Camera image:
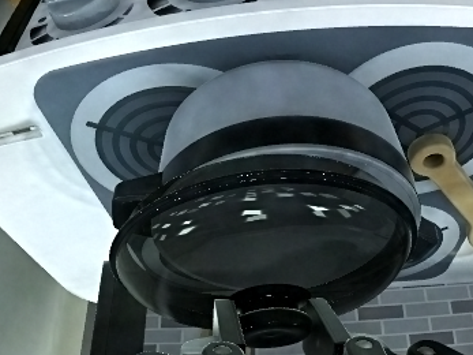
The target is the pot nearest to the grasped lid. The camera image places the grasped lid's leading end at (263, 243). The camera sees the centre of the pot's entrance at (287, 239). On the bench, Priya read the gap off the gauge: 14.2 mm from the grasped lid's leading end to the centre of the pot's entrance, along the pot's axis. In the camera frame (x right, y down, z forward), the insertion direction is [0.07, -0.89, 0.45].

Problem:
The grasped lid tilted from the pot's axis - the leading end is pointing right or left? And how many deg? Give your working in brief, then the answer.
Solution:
Leading end at (263, 243)
30 mm back along its center line: (269, 314)
If it were straight, that would be at (264, 314)
The difference has a component of 4.7 px right
At about 2.69 px/mm, that's 4.7 / 2.69 = 1.7 mm
Its back end leans asin(1.7 / 30) = 3° that way, so its leading end points left
Answer: left, 3°

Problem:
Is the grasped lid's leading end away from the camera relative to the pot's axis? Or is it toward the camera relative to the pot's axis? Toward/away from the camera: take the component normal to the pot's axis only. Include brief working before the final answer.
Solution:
Leading end at (263, 243), pot at (287, 239)
Gap along the axis ≈ 14.2 mm
Pushed straight in, it lands at (261, 213)
Its miss has a component of 27.7 px toward the camera
Scale that way ≈ 1.21 px/mm
Offset = 27.7 / 1.21 = 22.9 mm
Answer: toward

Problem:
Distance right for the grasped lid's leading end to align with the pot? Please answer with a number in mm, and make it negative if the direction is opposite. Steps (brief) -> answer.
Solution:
Leading end at (263, 243), pot at (287, 239)
Gap along the axis ≈ 14.2 mm
Pushed straight in, it lands at (261, 213)
Its miss has a component of 23.9 px left
Scale that way ≈ 2.28 px/mm
Offset = 23.9 / 2.28 = 10.5 mm
Answer: 10.5

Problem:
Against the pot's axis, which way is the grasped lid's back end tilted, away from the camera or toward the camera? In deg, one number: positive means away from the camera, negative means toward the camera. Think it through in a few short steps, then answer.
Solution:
Leading end at (263, 243)
30 mm back along its center line: (269, 314)
If it were straight, that would be at (264, 314)
The difference has a component of 0.5 px away from the camera
At about 0.96 px/mm, that's 0.5 / 0.96 = 0.5 mm
Its back end leans asin(0.5 / 30) = 1° that way, so its leading end points toward the camera
Answer: 1

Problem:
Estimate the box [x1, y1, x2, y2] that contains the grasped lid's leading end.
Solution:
[124, 152, 398, 296]

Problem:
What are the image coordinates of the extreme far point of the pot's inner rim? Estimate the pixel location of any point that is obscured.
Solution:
(287, 291)

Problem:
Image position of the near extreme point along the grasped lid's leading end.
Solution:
(252, 154)

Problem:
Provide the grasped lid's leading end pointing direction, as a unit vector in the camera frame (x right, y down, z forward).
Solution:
[0.01, -0.89, 0.45]
